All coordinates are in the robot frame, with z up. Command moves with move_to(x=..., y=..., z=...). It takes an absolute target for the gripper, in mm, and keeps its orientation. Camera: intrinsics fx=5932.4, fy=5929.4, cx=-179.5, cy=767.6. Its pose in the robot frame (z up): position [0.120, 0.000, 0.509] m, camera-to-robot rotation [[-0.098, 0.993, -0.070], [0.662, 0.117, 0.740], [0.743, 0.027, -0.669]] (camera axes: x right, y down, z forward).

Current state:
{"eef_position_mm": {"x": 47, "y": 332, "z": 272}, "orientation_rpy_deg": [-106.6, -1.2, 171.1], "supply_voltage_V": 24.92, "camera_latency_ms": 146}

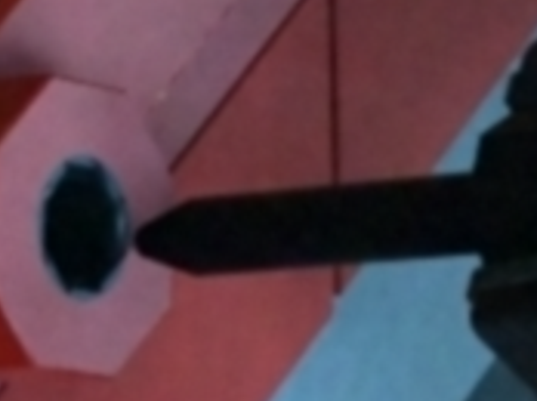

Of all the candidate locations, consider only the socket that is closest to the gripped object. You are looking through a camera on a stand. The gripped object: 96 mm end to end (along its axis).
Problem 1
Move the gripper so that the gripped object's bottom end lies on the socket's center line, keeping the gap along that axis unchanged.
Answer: move_to(x=47, y=328, z=272)
